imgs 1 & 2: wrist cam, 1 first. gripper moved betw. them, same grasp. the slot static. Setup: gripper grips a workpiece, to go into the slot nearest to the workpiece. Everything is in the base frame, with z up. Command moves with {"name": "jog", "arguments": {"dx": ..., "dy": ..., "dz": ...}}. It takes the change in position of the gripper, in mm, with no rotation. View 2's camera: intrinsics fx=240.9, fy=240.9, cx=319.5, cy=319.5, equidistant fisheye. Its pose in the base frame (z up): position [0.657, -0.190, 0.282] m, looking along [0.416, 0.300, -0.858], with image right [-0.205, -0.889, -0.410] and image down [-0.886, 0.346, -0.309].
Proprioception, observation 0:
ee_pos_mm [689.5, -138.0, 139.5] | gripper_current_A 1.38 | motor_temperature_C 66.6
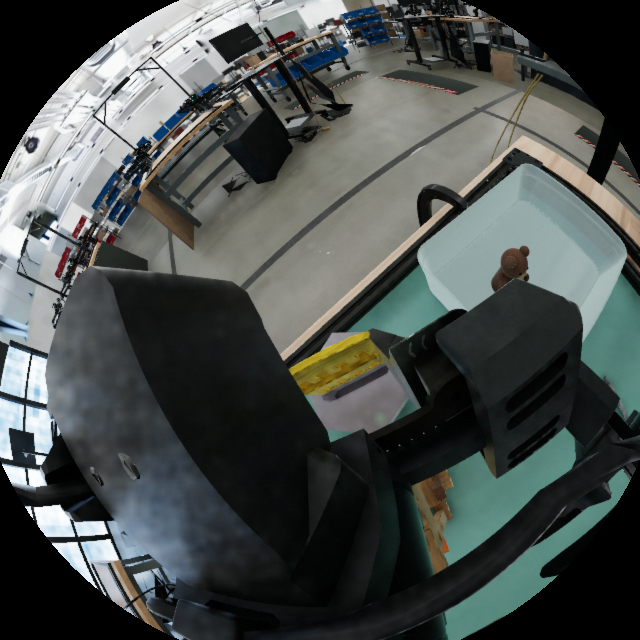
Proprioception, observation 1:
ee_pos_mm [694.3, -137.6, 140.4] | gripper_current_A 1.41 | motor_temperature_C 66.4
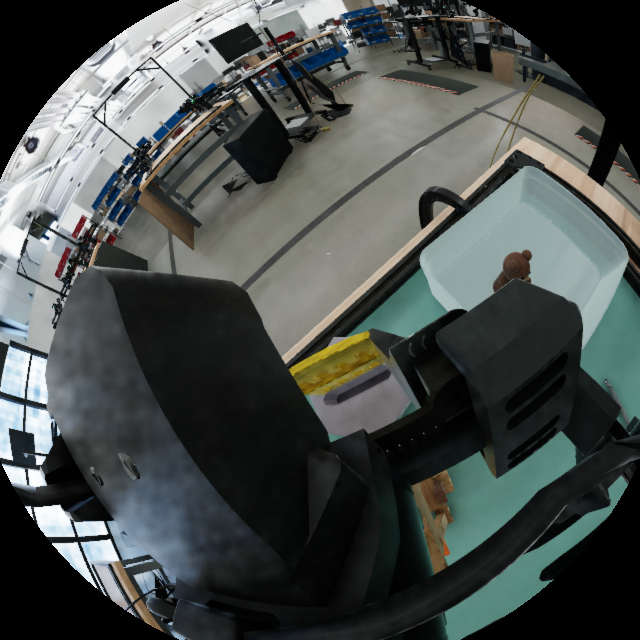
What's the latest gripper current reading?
1.41 A
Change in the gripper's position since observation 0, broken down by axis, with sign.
[4.8, 0.4, 0.9]
